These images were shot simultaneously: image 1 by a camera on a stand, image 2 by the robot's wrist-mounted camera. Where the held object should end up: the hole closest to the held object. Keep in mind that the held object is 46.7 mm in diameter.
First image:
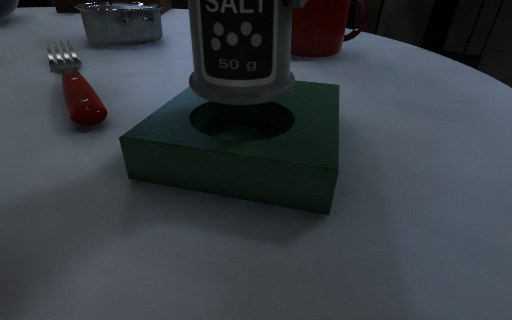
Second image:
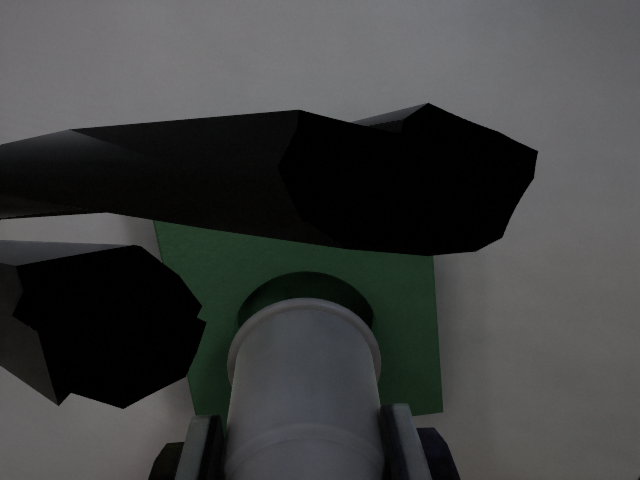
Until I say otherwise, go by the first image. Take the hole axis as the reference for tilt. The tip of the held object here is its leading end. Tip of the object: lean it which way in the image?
Left

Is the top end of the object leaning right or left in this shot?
Left.

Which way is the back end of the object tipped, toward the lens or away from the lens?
Toward the lens

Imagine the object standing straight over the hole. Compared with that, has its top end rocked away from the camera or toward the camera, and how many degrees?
Toward the camera, 5 degrees.

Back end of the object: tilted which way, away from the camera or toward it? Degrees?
Toward the camera, 5°

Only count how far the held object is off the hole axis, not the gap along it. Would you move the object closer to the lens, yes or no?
Yes

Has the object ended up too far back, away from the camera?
Yes

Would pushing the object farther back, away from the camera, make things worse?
Yes
